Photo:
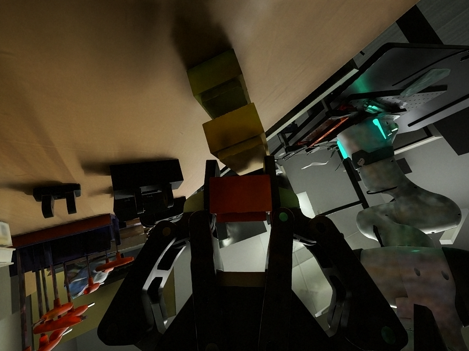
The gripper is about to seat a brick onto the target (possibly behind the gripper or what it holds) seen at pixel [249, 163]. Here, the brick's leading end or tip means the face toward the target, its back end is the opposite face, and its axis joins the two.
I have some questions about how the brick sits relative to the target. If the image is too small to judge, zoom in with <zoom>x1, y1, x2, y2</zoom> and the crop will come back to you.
<zoom>170, 130, 300, 260</zoom>
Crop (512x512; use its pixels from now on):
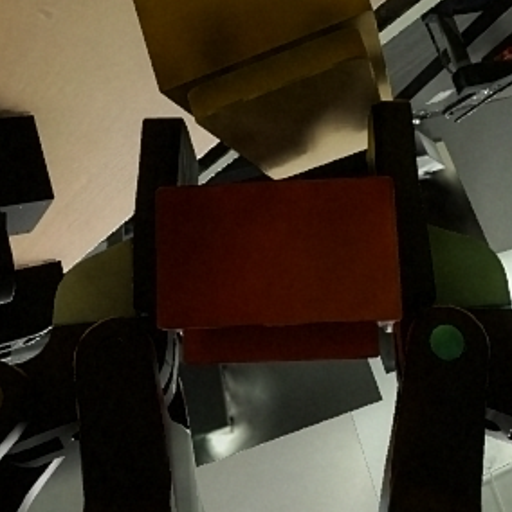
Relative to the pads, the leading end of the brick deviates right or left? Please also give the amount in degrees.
1° left
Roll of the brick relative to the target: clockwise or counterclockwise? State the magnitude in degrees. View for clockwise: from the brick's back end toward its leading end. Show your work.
Across its leading end, its midline runs from [190, 224] to [372, 216]
Matched to the target, that would run from [194, 226] to [371, 213]
So it's rolled about 11° clockwise
Answer: 11° clockwise
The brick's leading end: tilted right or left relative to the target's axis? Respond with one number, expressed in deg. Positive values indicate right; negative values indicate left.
+15
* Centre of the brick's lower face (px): [280, 220]
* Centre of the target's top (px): [311, 132]
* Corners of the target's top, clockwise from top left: [188, 121], [370, 51], [394, 139], [274, 182]
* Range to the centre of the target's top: 13.3 cm
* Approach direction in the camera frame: [-0.30, -0.93, 0.22]
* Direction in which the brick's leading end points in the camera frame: [-0.03, -0.97, 0.22]
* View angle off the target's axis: 75°
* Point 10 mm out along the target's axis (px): [329, 184]
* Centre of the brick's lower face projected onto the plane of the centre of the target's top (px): [258, 151]
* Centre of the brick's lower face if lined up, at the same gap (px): [335, 201]
